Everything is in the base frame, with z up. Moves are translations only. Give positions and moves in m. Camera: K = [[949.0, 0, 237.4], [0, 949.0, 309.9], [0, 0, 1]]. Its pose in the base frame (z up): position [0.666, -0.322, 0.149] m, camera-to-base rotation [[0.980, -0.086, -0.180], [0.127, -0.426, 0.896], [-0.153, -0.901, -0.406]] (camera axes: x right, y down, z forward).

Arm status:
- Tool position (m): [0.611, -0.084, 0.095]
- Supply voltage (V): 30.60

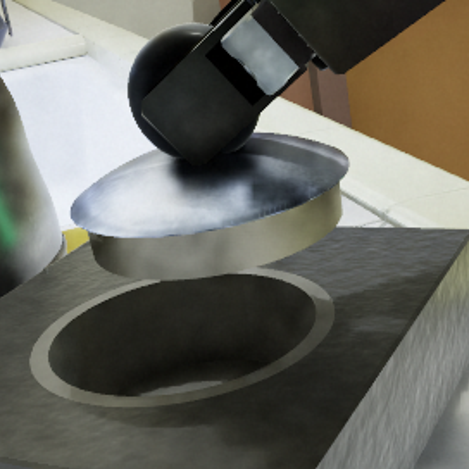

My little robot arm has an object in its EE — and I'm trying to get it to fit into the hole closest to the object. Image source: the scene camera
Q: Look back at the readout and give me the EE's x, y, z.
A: [0.611, -0.084, 0.095]
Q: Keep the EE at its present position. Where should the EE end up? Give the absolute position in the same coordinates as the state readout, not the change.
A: [0.611, -0.084, 0.095]
